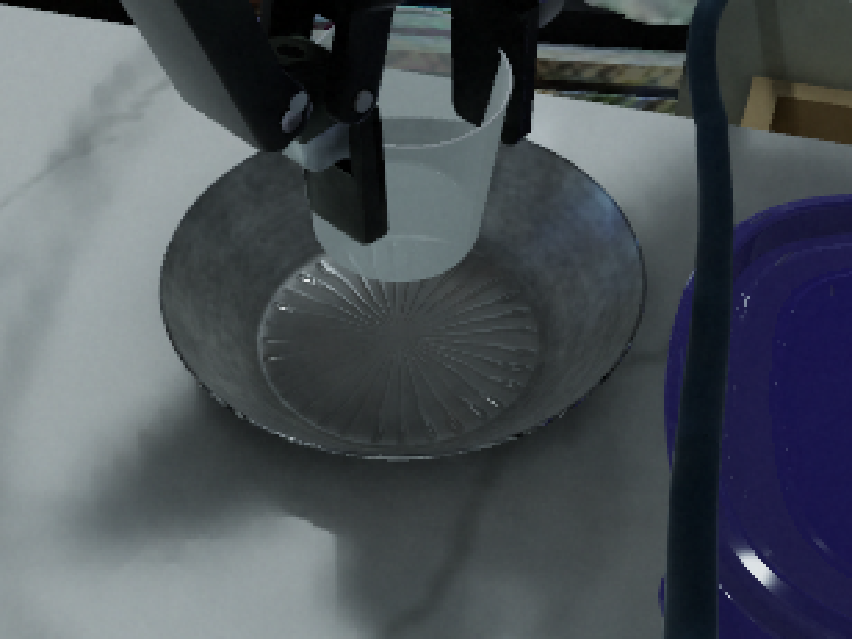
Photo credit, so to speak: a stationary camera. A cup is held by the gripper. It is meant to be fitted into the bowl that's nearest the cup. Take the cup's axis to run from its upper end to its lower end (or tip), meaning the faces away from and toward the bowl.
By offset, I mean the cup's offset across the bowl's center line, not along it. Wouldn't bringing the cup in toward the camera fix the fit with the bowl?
No
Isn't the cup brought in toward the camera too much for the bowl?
Yes
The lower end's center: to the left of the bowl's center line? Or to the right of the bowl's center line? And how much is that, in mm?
0 mm
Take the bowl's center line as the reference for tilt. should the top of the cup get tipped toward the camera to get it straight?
no
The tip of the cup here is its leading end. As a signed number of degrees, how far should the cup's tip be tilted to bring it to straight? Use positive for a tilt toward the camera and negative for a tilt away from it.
+6°
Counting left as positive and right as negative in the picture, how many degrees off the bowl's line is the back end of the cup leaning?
-3°
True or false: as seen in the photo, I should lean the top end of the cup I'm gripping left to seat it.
True
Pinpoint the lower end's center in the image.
(395, 220)
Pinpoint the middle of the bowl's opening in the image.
(397, 264)
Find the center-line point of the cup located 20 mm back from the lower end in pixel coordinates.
(399, 164)
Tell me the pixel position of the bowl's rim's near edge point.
(399, 453)
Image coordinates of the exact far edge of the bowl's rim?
(395, 118)
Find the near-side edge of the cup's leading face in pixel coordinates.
(395, 284)
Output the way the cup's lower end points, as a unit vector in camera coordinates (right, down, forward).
[0.03, 0.58, 0.82]
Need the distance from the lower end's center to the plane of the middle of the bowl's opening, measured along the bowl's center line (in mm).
25
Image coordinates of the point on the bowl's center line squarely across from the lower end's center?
(396, 196)
